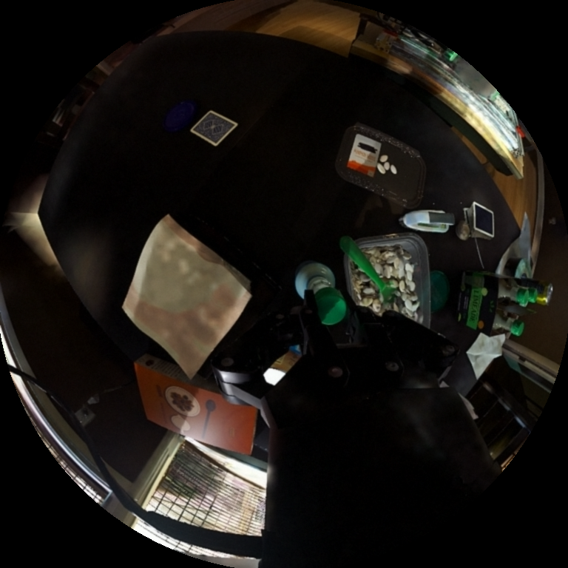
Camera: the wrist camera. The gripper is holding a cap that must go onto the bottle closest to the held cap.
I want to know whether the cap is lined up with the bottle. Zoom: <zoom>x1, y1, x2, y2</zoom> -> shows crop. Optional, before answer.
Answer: <zoom>270, 250, 370, 350</zoom>
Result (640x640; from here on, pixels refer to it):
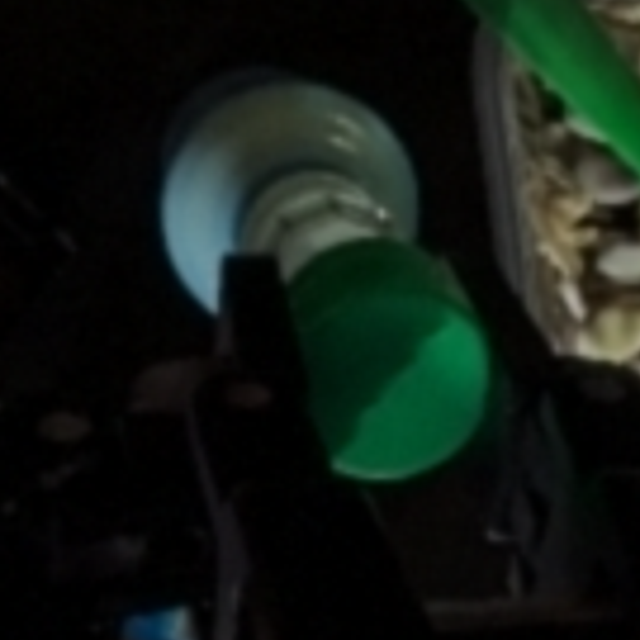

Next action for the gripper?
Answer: Tilt the cap's tail end 9 degrees up in the image, pivoting on its leading end. Shift the cap 2.5 mm left and 4.1 mm up in the image. Then guide it straight on.

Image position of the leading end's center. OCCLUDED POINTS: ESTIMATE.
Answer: (367, 328)

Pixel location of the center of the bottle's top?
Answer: (341, 285)

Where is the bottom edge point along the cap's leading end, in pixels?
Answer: (359, 415)

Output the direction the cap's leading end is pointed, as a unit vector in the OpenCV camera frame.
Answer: [0.03, -0.30, 0.95]

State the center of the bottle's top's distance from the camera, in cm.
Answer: 17.1 cm

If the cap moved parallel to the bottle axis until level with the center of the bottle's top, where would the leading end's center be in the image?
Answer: (358, 316)
